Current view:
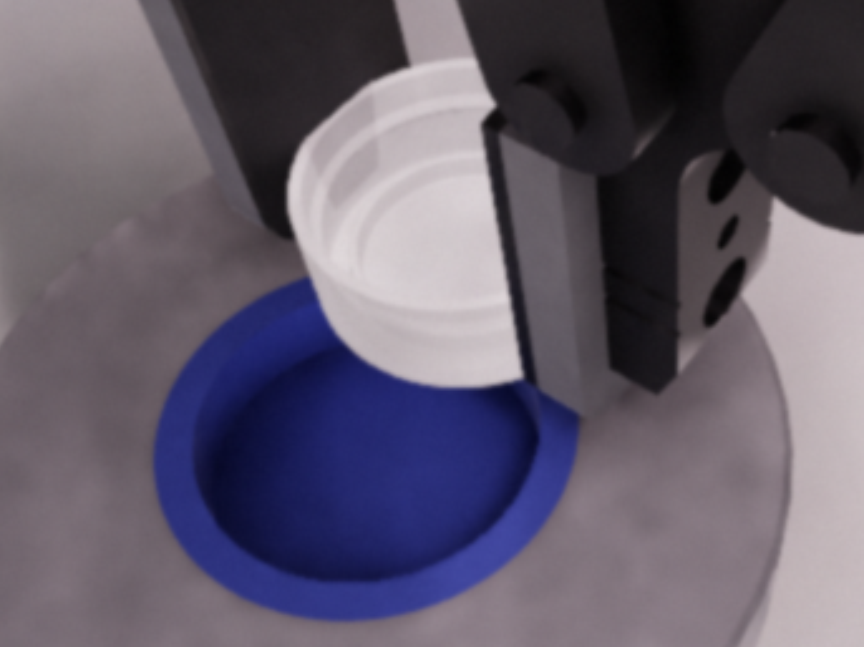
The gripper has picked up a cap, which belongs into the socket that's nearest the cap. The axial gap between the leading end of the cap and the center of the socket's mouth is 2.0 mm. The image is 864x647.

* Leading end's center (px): (473,263)
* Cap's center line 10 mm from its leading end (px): (462,195)
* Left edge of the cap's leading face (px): (318,292)
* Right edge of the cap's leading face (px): (625,235)
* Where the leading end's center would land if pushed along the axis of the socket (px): (474,276)
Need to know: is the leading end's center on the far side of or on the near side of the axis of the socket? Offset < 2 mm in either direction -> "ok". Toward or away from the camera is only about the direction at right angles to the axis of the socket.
Far side
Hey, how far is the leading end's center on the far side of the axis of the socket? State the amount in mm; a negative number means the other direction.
16
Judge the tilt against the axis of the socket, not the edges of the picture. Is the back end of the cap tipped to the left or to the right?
left
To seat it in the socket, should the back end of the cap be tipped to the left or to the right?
right
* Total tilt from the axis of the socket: 2 degrees
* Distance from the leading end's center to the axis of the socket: 20 mm
